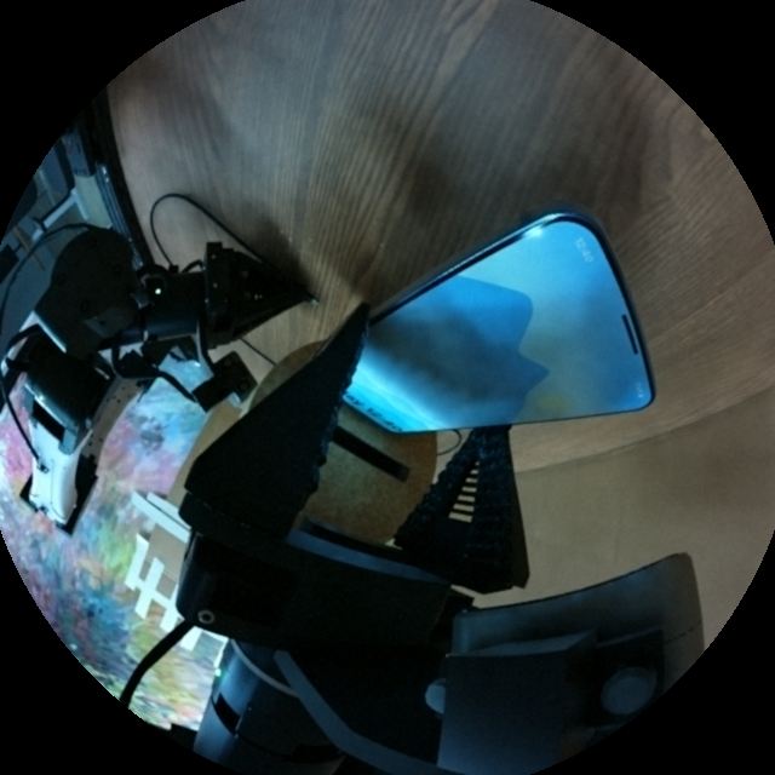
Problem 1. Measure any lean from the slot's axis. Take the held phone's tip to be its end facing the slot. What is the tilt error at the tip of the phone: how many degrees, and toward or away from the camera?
1.7° away from the camera
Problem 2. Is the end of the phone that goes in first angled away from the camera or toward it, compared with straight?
away
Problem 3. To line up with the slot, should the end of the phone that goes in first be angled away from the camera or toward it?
toward
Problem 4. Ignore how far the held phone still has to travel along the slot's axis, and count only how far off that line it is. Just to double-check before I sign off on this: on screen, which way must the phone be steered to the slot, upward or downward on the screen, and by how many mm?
Downward, 30.9 mm
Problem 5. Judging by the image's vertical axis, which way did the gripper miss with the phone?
Up
